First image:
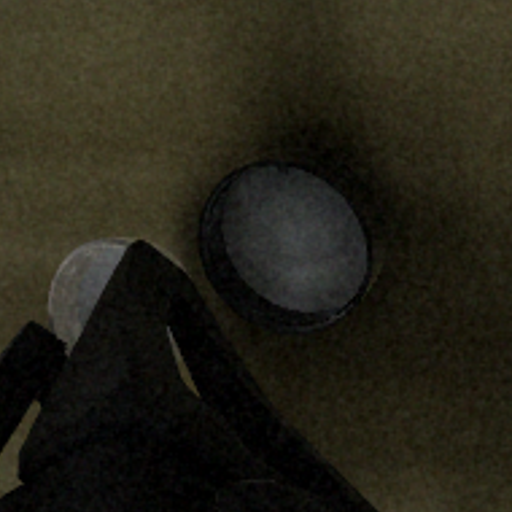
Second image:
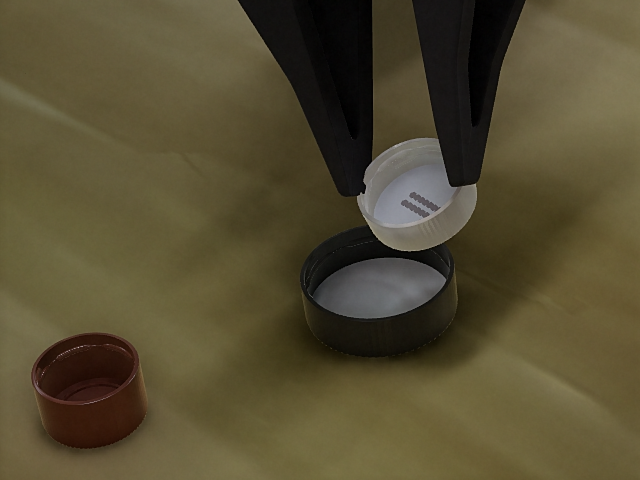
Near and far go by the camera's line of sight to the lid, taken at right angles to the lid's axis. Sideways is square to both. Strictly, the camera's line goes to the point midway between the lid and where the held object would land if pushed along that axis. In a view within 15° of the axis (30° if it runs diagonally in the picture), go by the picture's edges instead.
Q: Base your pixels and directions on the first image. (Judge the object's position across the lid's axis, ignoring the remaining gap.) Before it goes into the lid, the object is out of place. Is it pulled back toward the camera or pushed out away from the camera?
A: Pushed out

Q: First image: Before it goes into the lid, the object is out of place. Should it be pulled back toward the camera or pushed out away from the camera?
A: Pulled back

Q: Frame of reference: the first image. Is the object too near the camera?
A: No

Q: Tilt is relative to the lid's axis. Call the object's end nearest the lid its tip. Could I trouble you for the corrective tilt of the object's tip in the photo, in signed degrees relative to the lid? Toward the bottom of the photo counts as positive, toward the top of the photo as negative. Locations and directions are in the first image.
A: -13°

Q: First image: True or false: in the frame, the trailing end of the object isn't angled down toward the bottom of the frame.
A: True

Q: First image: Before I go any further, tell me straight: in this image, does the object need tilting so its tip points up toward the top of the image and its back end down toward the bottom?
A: Yes

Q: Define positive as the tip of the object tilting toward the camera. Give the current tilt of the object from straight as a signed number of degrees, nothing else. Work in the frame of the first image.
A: -12

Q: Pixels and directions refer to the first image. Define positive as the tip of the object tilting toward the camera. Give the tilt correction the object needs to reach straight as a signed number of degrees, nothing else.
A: 12
